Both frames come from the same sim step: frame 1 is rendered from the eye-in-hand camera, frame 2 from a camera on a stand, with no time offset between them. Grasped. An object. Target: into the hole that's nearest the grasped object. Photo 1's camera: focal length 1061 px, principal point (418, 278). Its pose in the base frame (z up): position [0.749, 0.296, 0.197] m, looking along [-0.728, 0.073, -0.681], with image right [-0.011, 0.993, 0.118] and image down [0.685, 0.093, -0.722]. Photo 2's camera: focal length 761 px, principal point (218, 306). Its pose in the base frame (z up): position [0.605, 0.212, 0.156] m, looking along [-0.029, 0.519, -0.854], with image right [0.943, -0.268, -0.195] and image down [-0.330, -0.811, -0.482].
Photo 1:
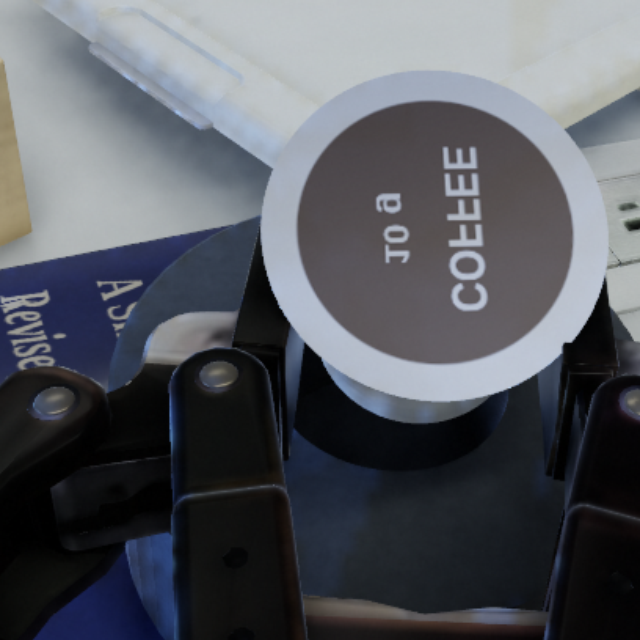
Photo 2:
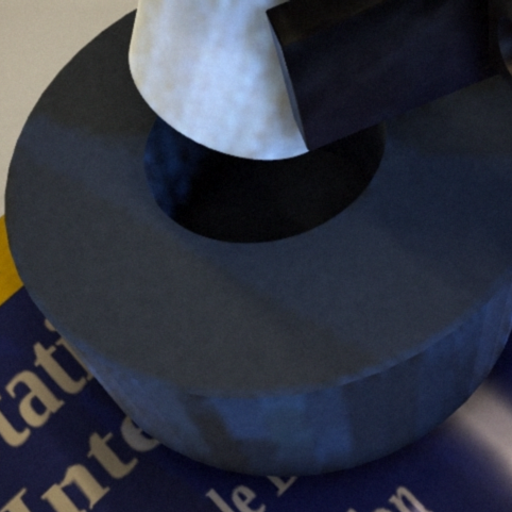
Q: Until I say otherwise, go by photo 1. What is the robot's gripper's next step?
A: Swing the object's top 29° farther from the camera, pivoting on its lower end. Move the object 4 mm left and 2 mm closer to the camera. Then guide it straight in.

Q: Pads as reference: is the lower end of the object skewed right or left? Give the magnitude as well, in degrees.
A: 0°

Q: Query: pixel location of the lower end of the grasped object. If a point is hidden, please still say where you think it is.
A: (418, 320)

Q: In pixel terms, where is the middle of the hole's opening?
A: (390, 371)

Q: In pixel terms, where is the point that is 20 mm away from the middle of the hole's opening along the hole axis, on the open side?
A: (401, 294)

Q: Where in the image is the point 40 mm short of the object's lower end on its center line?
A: (432, 244)

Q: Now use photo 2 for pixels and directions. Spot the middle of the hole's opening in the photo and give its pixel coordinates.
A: (261, 140)

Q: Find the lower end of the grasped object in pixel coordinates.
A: (234, 82)

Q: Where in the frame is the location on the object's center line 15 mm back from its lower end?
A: (264, 9)

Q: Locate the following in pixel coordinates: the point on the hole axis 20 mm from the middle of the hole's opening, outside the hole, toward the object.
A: (243, 57)

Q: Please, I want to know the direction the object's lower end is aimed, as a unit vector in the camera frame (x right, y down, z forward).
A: [-0.29, 0.54, 0.79]

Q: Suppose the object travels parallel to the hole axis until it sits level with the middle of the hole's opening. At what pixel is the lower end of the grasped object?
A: (245, 130)

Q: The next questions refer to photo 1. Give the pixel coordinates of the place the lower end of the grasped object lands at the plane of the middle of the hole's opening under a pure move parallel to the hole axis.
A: (410, 365)

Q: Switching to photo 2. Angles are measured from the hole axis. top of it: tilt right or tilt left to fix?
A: left
